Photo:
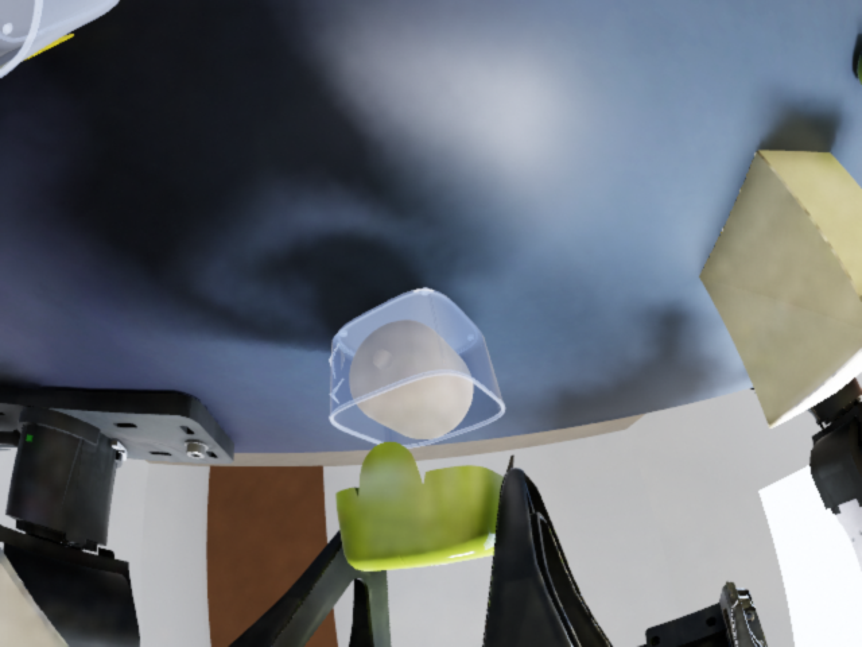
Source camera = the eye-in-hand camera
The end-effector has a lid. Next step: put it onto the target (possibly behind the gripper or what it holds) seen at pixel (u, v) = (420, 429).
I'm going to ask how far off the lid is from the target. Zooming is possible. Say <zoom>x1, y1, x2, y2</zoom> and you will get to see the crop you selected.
<zoom>250, 320, 500, 570</zoom>
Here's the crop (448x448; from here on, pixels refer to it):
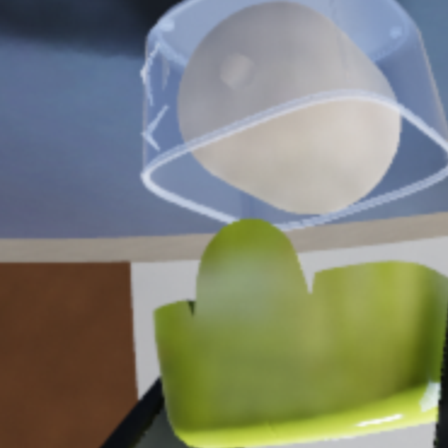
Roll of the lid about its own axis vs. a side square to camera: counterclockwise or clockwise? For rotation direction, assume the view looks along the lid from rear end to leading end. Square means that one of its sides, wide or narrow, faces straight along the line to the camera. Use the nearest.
counterclockwise
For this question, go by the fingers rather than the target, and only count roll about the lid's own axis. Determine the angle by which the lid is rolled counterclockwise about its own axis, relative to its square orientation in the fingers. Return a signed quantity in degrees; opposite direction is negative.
-7
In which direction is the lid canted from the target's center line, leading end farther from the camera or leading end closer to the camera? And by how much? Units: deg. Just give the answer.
1° closer
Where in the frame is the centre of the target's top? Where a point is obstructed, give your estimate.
(304, 197)
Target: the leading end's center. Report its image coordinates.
(311, 252)
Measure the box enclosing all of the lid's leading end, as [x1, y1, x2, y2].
[212, 212, 383, 279]
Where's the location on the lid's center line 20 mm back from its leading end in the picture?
(329, 371)
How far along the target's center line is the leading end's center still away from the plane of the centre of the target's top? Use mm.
9.9 mm
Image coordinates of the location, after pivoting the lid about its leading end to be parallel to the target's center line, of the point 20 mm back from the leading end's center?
(329, 371)
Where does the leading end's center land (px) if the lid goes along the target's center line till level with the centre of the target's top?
(303, 197)
